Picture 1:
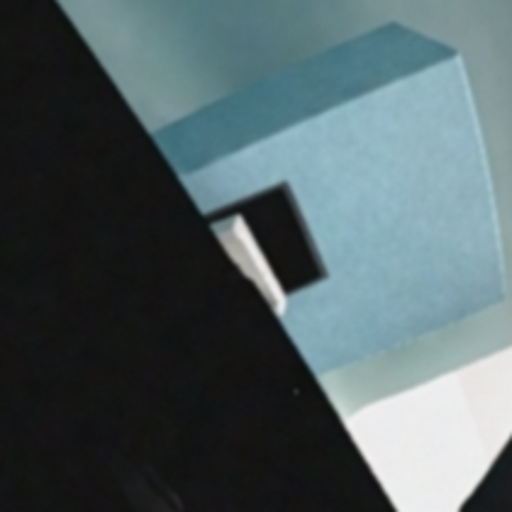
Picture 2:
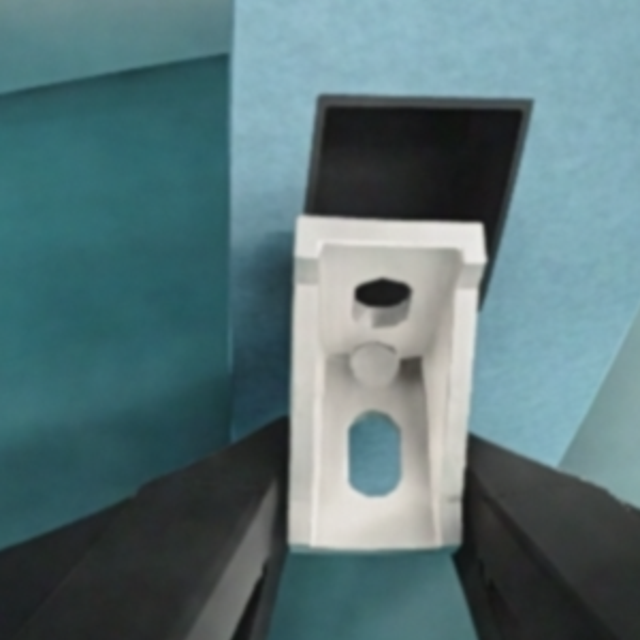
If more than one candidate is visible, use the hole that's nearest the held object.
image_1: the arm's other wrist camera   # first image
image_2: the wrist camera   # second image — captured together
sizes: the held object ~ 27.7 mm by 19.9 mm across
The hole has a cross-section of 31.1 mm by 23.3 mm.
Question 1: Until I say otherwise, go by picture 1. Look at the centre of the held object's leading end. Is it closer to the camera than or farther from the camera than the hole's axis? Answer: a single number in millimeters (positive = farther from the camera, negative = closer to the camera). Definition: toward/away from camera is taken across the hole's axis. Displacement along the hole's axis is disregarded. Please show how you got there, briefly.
Picture 1: leading end at (196, 281), hole at (229, 265)
Picture 2: leading end at (379, 291), hole at (407, 219)
Let g be the gap along the axis, d the offset away from picture 1's camera, and s the offset to the right in picture 1
s ≈ -6.4 mm
In picture 1 it looks 2.3 mm out along the axis: 0.56 g + 0.82 d + 0.05 s = 2.3
In picture 2 it looks -5.3 mm across the axis (right is positive): 0.74 d + 0.68 s = -5.3
Solving: g = 6.6 mm, d = -1.3 mm
=> -1.3
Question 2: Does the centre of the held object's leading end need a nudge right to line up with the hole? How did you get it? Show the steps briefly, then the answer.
Leading end at (196, 281), hole at (229, 265)
Gap along the axis ≈ 6.4 mm
Pushed straight in, it lands at (196, 262)
Its miss has a component of 33.2 px left
Scale that way ≈ 5.17 px/mm
Offset = 33.2 / 5.17 = 6.4 mm
=> Yes
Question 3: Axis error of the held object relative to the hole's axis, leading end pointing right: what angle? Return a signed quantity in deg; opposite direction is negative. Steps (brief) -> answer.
Leading end at (196, 281)
10 mm back along its center line: (182, 315)
If it were straight, that would be at (196, 316)
The difference has a component of 14.7 px left
At about 5.95 px/mm, that's 14.7 / 5.95 = 2.5 mm
Its tail end leans asin(2.5 / 10) = 14° that way, so its leading end points right
=> 14
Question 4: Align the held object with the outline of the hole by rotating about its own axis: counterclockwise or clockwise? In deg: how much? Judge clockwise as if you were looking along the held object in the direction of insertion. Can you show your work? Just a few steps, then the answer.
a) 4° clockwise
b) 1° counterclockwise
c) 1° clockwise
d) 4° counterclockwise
Across its leading end, its midline runs from (168, 238) to (221, 321)
Matched to the hole, that would run from (171, 237) to (218, 322)
So it's rolled about 4° counterclockwise
=> a
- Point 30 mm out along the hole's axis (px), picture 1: (240, 378)
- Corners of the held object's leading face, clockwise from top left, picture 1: (109, 262), (237, 210), (287, 301), (163, 338)
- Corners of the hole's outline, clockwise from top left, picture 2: (319, 105), (529, 109), (475, 305), (301, 311)
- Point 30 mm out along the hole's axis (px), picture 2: (467, 433)
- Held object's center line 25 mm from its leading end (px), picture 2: (381, 502)
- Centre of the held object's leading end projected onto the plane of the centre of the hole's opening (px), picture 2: (371, 254)
